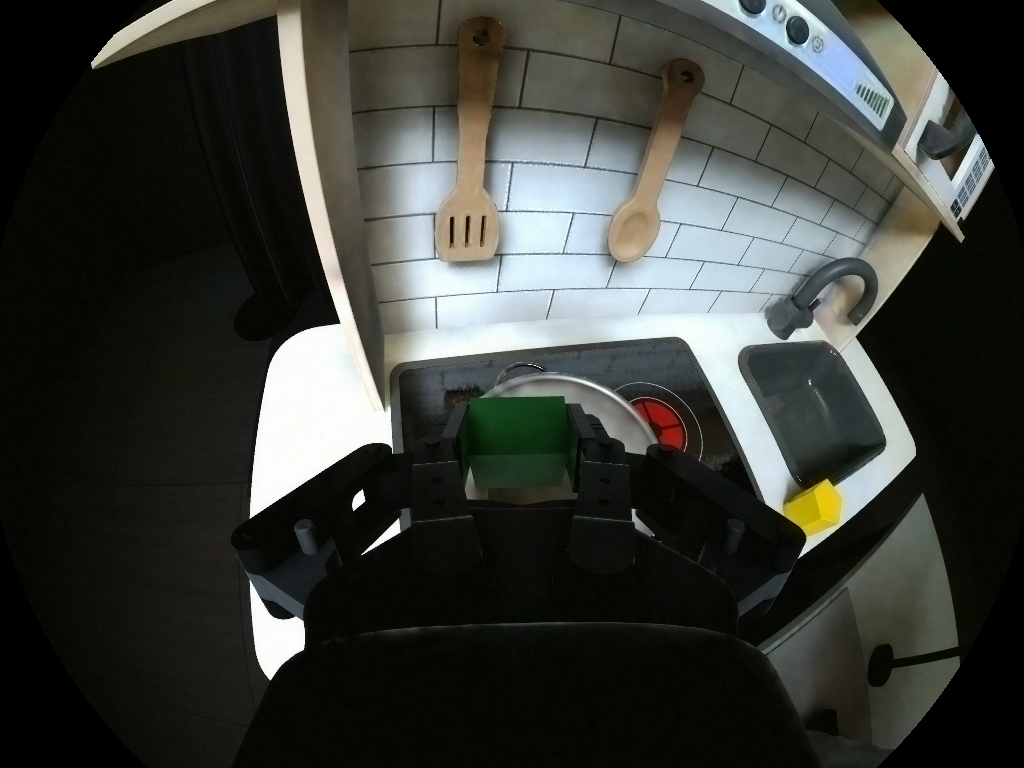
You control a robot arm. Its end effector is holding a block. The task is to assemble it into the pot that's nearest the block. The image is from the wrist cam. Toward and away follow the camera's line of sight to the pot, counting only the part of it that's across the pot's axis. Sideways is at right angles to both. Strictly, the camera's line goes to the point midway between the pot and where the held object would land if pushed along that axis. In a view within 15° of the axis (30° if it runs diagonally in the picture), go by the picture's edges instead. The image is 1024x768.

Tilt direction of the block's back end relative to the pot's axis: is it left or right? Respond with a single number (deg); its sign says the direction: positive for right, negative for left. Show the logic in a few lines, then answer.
Bottom at (517, 462)
30 mm back along its center line: (518, 431)
If it were straight, that would be at (526, 433)
The difference has a component of 8.2 px left
At about 2.46 px/mm, that's 8.2 / 2.46 = 3.3 mm
Its back end leans asin(3.3 / 30) = 6° that way, so its bottom points right
=> -6
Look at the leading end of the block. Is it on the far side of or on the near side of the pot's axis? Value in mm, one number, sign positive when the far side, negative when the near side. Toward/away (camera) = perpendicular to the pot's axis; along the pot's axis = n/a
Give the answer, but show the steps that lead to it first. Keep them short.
Bottom at (517, 462), pot at (565, 464)
Gap along the axis ≈ 16.4 mm
Pushed straight in, it lands at (513, 474)
Its miss has a component of 31.4 px to the near side
Scale that way ≈ 1.74 px/mm
Offset = 31.4 / 1.74 = 18.0 mm
=> -18.0
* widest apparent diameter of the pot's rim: 211 px
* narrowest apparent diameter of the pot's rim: 192 px
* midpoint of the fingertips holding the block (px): (518, 429)
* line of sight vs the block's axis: 24°
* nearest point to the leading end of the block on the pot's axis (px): (573, 452)
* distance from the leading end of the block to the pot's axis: 28.9 mm
